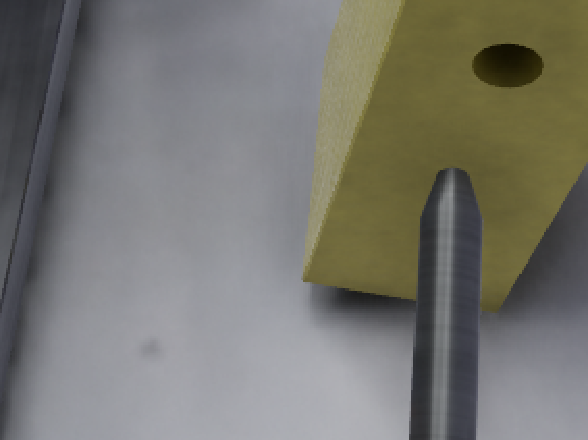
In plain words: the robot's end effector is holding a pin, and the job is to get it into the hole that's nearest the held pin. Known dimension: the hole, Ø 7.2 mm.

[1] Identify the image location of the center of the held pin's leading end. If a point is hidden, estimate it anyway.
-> (453, 172)
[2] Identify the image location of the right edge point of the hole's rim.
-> (543, 66)
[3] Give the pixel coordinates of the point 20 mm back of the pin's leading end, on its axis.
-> (445, 370)
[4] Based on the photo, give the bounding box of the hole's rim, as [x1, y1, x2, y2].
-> [471, 43, 543, 87]
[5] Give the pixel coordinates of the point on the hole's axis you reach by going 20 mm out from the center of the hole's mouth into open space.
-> (504, 234)
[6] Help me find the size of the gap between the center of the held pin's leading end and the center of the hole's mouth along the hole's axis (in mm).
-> 13.6 mm
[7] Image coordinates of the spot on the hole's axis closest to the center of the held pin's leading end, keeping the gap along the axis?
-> (505, 177)
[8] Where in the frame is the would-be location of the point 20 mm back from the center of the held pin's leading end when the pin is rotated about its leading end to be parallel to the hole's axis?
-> (445, 357)
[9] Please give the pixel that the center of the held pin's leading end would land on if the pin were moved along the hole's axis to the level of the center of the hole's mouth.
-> (458, 60)
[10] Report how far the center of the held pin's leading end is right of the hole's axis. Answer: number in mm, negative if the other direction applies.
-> -5.0
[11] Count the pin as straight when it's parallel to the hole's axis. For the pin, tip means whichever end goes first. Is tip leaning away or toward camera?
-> toward
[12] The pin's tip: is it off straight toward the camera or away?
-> Toward, by 9°.
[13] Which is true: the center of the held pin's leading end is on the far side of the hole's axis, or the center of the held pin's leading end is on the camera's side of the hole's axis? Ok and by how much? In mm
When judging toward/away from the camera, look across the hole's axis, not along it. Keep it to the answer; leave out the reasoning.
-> Camera's side, 0.6 mm
